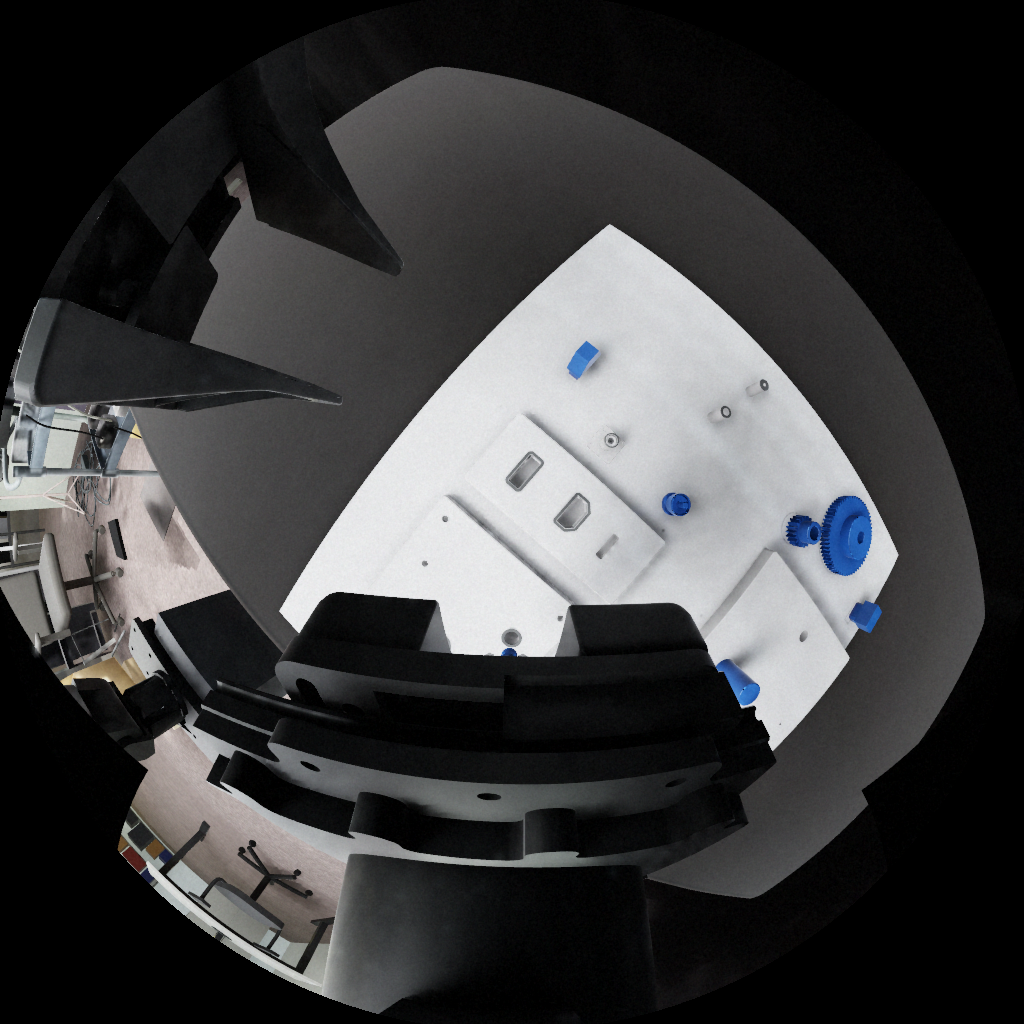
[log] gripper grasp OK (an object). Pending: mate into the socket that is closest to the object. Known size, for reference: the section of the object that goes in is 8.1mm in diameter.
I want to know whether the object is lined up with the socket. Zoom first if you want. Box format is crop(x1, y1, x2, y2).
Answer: crop(460, 590, 560, 690)
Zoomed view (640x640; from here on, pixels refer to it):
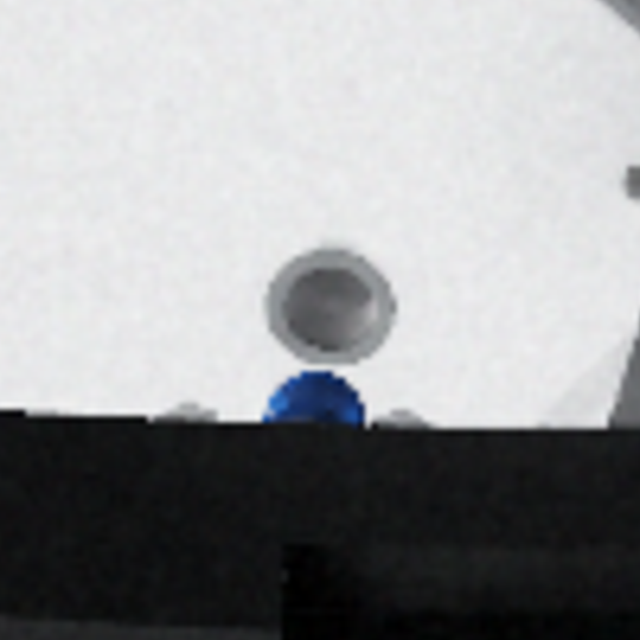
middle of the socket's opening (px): (330, 308)
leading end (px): (316, 415)
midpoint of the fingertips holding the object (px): (287, 453)
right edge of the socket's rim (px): (376, 316)
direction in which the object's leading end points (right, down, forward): [0.06, 0.09, 0.99]
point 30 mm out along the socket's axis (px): (306, 447)
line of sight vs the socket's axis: 23 degrees
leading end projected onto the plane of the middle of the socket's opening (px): (341, 261)
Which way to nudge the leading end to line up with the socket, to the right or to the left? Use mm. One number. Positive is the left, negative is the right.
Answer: 0.4
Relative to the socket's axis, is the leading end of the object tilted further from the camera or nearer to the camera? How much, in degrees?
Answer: Unclear from this view: somewhere between 27 degrees nearer and 18 degrees further. A closer look or another angle would help.
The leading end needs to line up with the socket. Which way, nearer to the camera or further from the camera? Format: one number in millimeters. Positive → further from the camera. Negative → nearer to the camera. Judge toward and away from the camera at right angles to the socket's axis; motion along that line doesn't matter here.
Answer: 5.1
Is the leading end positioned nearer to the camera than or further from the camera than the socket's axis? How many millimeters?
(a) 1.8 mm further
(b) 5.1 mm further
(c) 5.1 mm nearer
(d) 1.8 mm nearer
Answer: c
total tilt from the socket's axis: 8 degrees
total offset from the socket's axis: 5.1 mm
